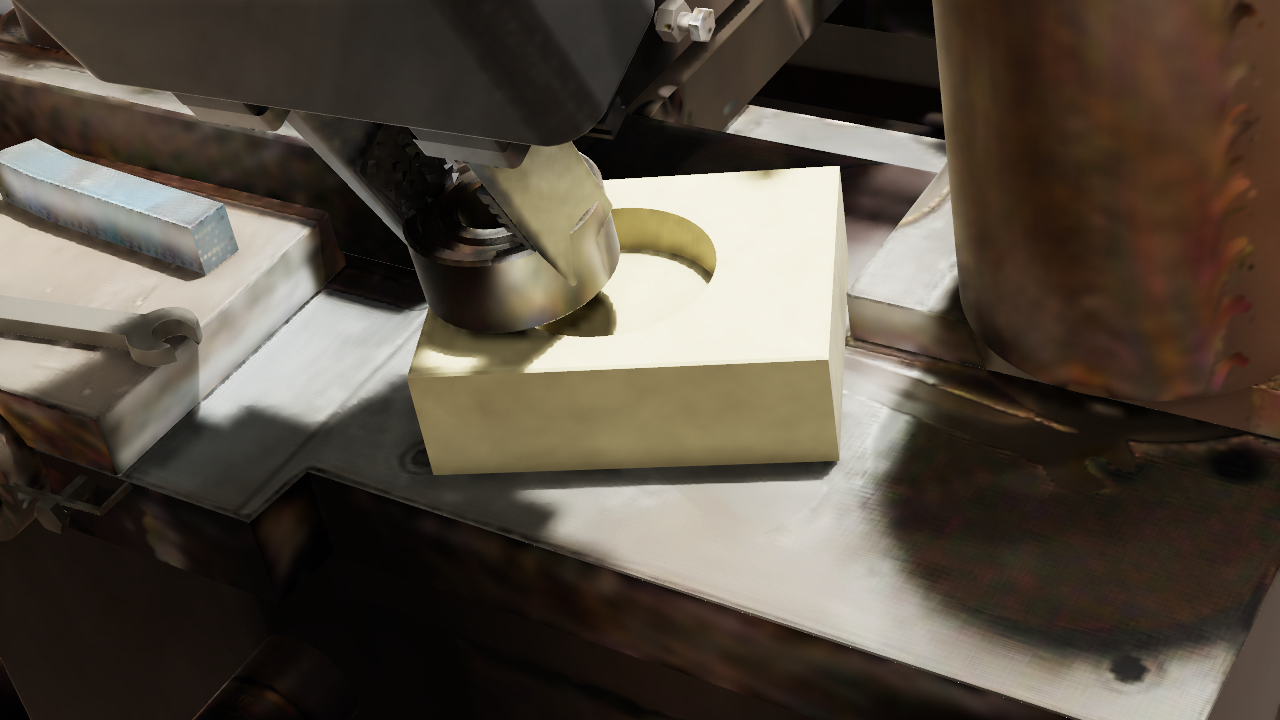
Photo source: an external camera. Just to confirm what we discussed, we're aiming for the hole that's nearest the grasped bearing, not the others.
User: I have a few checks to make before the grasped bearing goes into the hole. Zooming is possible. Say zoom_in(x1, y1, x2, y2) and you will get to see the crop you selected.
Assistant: zoom_in(190, 0, 900, 710)
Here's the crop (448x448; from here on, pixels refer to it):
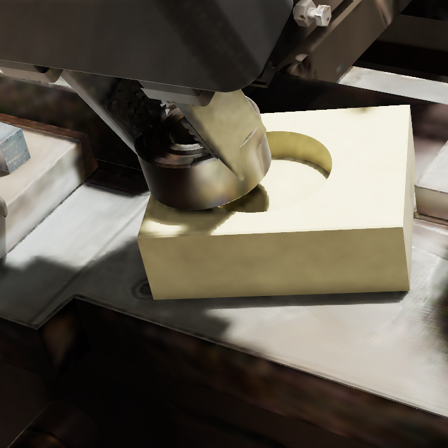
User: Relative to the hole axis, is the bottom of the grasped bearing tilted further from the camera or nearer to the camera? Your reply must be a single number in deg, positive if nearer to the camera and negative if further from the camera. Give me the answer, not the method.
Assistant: -1
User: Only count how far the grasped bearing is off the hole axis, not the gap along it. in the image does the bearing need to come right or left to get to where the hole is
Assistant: right
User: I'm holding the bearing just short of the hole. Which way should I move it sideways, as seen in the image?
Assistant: Right.
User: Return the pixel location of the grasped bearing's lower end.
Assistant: (209,171)
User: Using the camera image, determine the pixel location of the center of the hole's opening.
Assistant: (264,170)
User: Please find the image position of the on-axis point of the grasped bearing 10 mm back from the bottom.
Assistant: (203,150)
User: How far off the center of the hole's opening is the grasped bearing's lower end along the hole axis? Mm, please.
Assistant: 3.1 mm
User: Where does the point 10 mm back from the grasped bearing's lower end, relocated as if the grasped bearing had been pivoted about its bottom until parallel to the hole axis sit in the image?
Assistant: (205,150)
